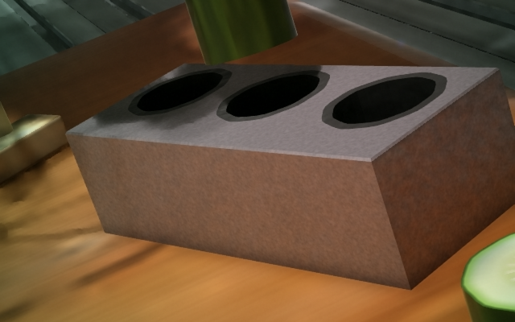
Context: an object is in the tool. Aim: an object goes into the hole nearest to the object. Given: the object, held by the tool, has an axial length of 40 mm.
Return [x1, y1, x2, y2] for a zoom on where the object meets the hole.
[160, 0, 360, 200]
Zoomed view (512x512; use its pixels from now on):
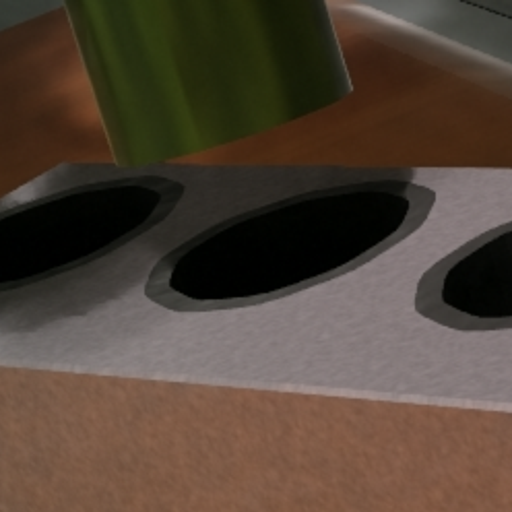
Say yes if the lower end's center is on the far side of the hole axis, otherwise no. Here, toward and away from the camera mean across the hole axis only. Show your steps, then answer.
Lower end at [232, 128], hole at [287, 244]
Gap along the axis ≈ 13.8 mm
Pushed straight in, it lands at [270, 242]
Its miss has a component of 7.6 px away from the camera
Scale that way ≈ 2.75 px/mm
Offset = 7.6 / 2.75 = 2.8 mm
Final answer: yes
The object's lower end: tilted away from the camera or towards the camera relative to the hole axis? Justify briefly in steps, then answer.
If it were straight, the object would be seen about 74° from end-on
It's seen about 84° from end-on
Its back end leans 84 - 74 = 10° away from the camera, so its lower end points towards the camera
Final answer: towards
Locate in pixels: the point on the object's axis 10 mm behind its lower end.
[205, 41]
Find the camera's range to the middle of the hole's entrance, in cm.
36.5 cm
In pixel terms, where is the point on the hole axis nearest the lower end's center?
[249, 129]
